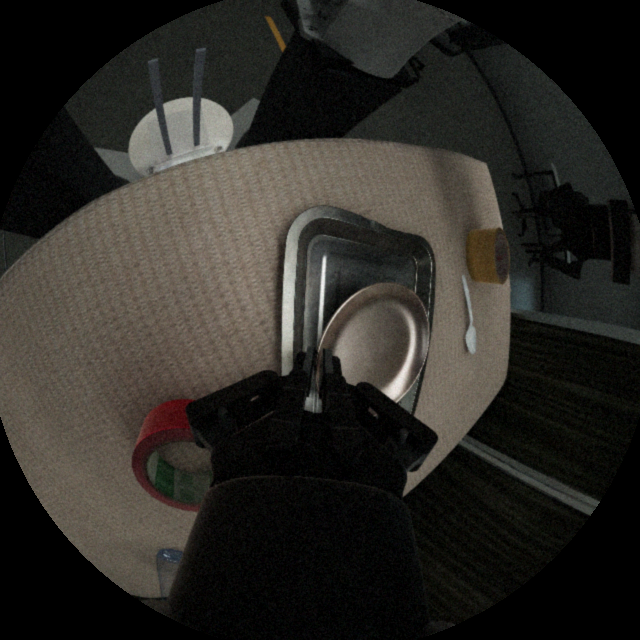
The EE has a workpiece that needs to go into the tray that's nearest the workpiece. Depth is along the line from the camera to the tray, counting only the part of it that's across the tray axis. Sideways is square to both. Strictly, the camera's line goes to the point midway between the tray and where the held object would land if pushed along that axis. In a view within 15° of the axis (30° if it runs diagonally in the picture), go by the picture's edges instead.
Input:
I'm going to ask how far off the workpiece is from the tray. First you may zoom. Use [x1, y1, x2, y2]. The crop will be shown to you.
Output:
[130, 160, 500, 530]
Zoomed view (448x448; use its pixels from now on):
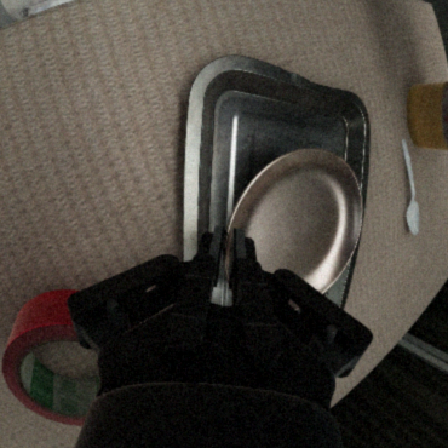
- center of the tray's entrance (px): [293, 230]
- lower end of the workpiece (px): [296, 233]
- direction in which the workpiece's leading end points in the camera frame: [-0.42, -0.22, 0.88]
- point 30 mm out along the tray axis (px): [318, 241]
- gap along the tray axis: 5.2 mm
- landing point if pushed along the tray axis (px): [292, 231]
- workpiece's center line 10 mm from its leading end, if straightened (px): [304, 236]
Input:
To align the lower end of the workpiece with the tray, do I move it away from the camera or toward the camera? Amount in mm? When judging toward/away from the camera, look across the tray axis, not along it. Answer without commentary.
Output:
away, 1.4 mm
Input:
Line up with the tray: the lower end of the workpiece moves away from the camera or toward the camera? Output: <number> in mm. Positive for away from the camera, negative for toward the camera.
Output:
1.4
